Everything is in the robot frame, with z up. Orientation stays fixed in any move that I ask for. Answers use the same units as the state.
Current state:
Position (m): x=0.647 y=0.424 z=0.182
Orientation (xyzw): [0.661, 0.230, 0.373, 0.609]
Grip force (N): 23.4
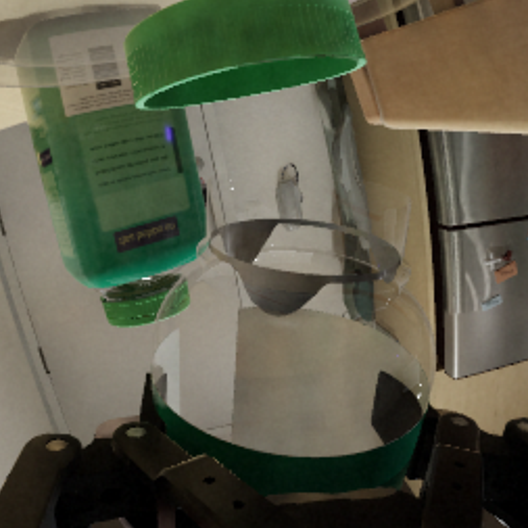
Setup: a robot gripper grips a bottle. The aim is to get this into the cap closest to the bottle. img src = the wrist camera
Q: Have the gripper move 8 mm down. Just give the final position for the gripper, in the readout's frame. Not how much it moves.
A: x=0.647 y=0.424 z=0.174

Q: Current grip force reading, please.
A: 23.4 N
